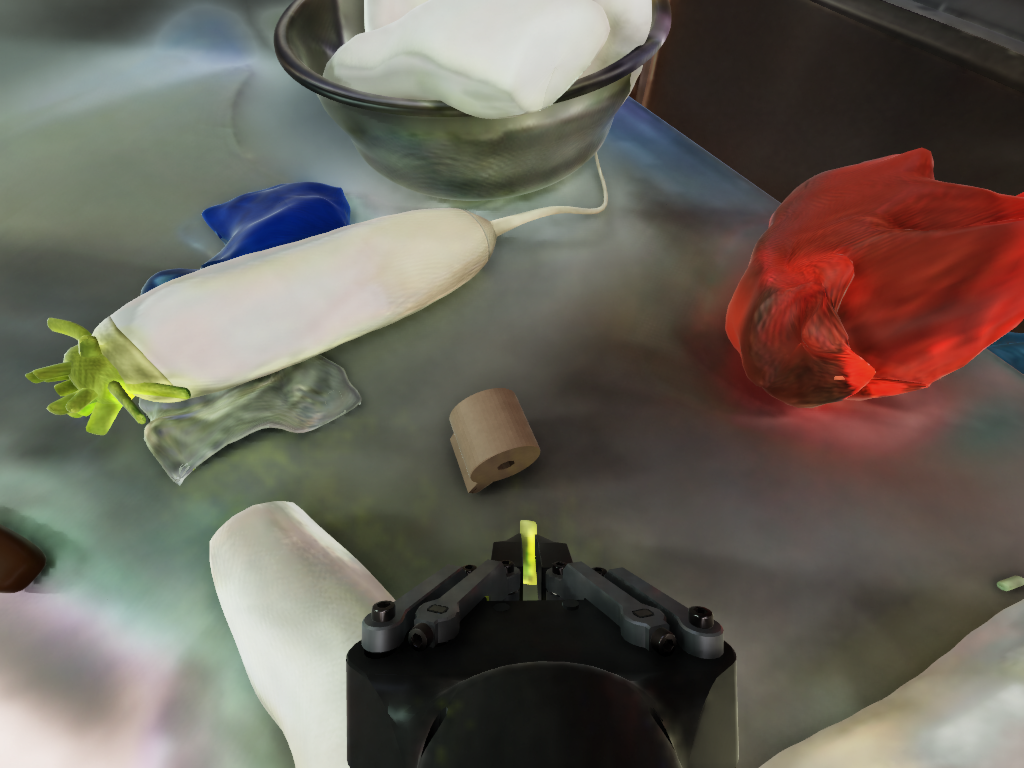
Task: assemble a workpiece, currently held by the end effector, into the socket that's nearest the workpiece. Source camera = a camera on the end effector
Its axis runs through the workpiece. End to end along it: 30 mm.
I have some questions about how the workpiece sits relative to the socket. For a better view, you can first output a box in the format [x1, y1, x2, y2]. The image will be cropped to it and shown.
[410, 420, 600, 610]
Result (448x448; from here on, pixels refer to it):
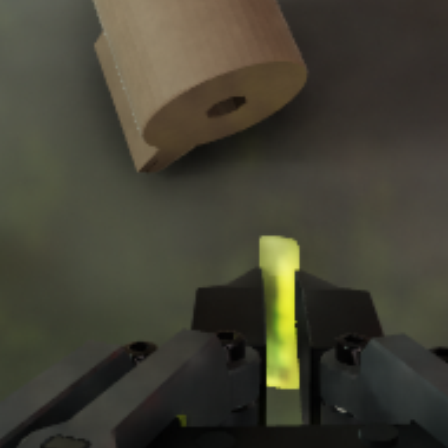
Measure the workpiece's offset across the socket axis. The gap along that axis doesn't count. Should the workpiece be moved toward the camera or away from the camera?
away from the camera
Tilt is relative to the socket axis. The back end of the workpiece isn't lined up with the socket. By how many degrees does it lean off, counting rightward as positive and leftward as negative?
-21.8°
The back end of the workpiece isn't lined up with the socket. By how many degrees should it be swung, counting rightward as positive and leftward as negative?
+21.8°
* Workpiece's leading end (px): (277, 235)
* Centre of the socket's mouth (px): (226, 106)
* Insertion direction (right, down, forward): [-0.36, -0.80, 0.48]
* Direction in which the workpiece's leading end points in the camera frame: [0.01, -0.87, 0.49]
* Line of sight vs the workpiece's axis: 78.3°
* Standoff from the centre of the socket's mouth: 32.2 mm
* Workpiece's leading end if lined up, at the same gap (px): (279, 238)
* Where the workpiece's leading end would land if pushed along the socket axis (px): (224, 102)
